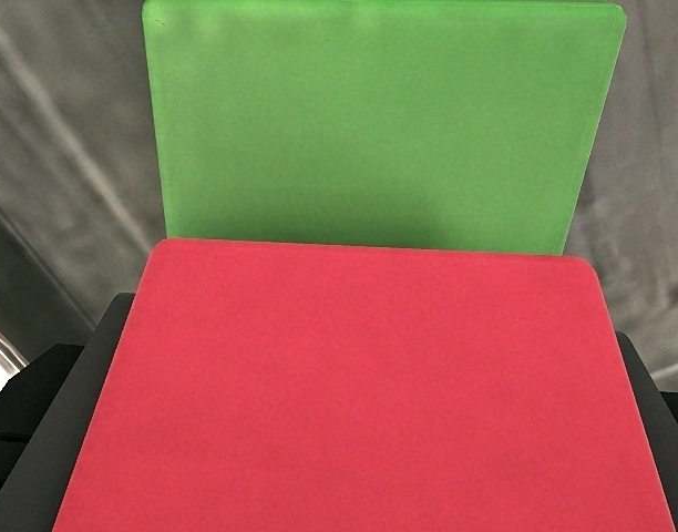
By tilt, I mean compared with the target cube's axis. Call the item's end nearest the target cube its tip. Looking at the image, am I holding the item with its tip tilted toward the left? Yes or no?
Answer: No

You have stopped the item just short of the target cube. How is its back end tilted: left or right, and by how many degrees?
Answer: Left, 13°

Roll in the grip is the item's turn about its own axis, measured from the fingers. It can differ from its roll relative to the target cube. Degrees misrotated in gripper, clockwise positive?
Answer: -2°

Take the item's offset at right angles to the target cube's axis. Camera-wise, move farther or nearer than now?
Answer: Nearer

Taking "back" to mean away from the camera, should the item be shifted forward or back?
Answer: forward

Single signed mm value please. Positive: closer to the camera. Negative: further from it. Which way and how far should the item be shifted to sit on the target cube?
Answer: 4.3

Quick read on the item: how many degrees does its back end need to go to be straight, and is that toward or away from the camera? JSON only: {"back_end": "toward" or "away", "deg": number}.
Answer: {"back_end": "toward", "deg": 12}

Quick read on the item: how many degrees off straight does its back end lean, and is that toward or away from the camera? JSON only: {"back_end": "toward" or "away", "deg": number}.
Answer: {"back_end": "away", "deg": 12}

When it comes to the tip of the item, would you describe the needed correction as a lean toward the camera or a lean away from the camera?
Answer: Away

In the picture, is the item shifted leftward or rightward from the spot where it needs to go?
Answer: It's shifted leftward.

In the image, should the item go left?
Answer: No

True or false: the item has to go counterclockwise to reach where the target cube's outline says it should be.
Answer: False.

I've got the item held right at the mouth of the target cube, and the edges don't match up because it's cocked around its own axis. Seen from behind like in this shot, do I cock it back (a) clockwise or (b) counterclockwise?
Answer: a

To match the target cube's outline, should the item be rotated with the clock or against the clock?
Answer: with
